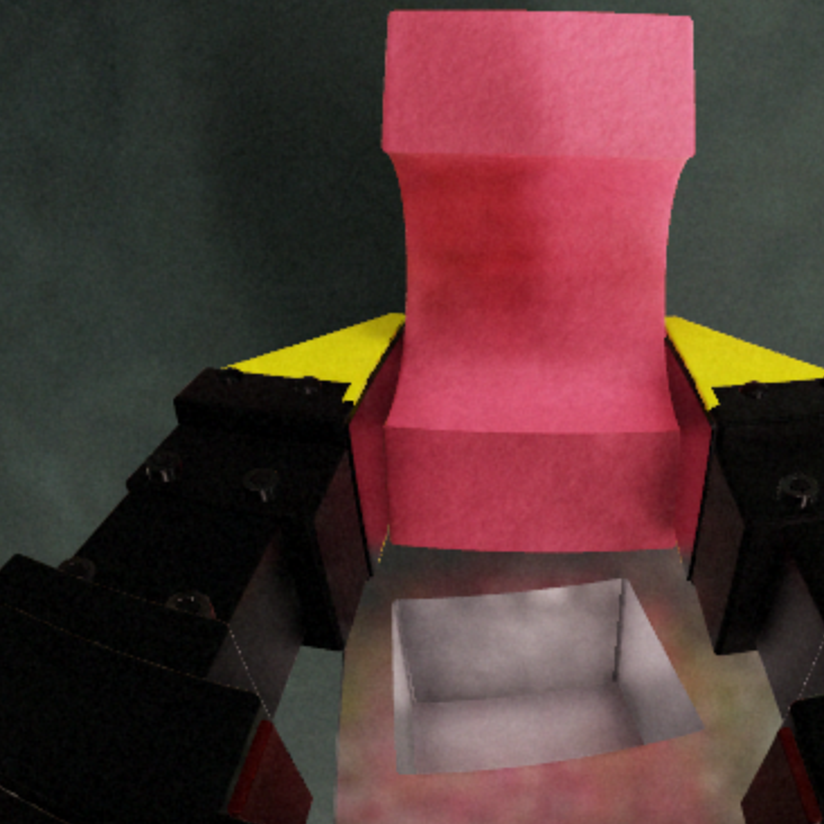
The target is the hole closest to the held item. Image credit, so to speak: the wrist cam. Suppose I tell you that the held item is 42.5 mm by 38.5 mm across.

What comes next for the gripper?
Swing the held item's tail end 7 degrees to the near side, pivoting on its leading end. Roll it 10 degrees counterclockwise, as seen from its tail end. Move the held item 19 mm to the near side. Then push it straight in.
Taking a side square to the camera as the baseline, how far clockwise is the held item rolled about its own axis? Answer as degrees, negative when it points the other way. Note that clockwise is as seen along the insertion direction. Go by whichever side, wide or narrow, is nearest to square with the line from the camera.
0
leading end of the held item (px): (533, 495)
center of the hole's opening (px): (531, 667)
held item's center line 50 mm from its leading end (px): (536, 209)
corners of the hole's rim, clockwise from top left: (392, 599), (626, 577), (706, 729), (396, 774)
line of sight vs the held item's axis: 63 degrees
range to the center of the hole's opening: 11.8 cm
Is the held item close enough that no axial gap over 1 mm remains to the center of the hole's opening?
no
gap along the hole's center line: 25 mm
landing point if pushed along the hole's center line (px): (534, 597)
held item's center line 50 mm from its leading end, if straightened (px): (532, 212)
